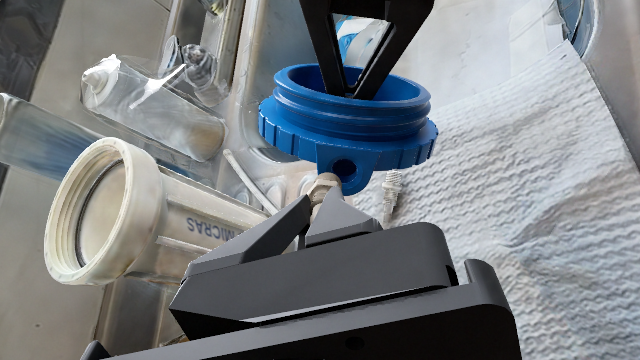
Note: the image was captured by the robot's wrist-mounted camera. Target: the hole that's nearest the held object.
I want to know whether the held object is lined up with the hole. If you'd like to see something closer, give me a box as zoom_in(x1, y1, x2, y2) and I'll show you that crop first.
zoom_in(290, 100, 400, 210)
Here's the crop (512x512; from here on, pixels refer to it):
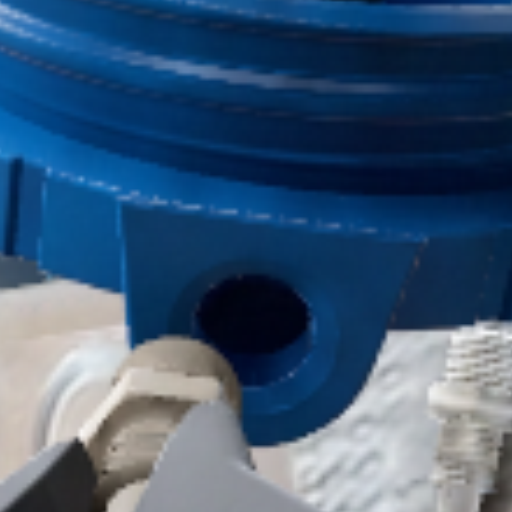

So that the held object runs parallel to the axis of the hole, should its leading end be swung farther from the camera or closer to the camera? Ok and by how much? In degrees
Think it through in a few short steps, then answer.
If it were straight, the held object would be seen about 26° from end-on
It's seen about 23° from end-on
Its rear end leans 26 - 23 = 3° closer to the camera, so its leading end points farther from the camera
Final answer: Closer, 3 degrees

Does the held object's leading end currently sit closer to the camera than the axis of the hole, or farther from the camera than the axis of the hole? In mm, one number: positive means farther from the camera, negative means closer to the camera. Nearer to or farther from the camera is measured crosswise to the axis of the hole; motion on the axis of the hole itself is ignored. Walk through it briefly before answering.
Leading end at (176, 397), hole at (252, 338)
Gap along the axis ≈ 22.5 mm
Pushed straight in, it lands at (186, 307)
Its miss has a component of 26.1 px closer to the camera
Scale that way ≈ 8.24 px/mm
Offset = 26.1 / 8.24 = 3.2 mm
Final answer: -3.2

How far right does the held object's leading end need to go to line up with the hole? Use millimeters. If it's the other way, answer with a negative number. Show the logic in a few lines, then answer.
Leading end at (176, 397), hole at (252, 338)
Gap along the axis ≈ 22.5 mm
Pushed straight in, it lands at (186, 307)
Its miss has a component of 68.7 px left
Scale that way ≈ 9.04 px/mm
Offset = 68.7 / 9.04 = 7.6 mm
Final answer: 7.6
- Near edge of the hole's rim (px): (258, 266)
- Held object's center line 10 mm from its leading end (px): (167, 435)
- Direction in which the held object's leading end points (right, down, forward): [0.10, -0.36, 0.93]
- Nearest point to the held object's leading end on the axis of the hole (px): (249, 430)
